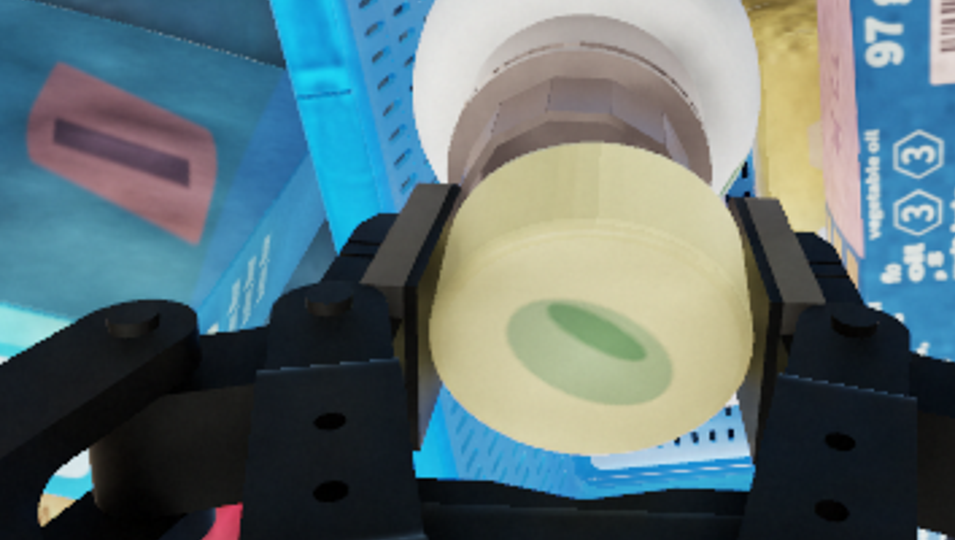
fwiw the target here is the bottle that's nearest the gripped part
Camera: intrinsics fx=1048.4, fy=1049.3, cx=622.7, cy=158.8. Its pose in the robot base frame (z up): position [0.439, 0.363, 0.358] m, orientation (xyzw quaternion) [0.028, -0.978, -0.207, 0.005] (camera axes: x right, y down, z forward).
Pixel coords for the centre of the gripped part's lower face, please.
x=595, y=258

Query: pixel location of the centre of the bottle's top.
x=576, y=220

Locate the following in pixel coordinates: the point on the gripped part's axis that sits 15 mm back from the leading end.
x=591, y=337

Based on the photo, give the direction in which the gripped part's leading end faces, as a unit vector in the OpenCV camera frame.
[0.01, -0.58, 0.82]

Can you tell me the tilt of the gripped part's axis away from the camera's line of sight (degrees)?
40.6°

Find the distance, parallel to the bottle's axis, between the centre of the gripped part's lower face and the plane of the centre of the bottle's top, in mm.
9.0 mm

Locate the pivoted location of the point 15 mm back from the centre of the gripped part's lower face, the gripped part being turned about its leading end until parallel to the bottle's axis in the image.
x=592, y=318

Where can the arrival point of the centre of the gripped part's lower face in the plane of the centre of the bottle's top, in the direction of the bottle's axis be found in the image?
x=596, y=228

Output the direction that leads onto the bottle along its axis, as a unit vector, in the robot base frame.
[0.00, 0.00, -1.00]

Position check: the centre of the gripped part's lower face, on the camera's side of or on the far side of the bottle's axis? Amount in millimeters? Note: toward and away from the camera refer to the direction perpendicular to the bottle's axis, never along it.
far side, 1.0 mm

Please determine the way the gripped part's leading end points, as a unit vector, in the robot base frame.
[0.00, -0.19, -0.98]

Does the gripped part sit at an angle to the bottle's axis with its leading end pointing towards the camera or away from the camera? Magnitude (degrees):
towards, 11.2°

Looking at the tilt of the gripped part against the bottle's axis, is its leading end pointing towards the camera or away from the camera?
towards

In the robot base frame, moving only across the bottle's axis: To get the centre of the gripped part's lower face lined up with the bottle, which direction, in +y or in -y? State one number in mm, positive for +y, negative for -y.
-1.1

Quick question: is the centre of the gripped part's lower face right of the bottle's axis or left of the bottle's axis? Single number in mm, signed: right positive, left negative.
3.1

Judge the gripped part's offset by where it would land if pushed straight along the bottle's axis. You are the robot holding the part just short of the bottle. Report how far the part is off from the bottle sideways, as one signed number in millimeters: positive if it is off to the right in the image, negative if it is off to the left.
+3.1 mm
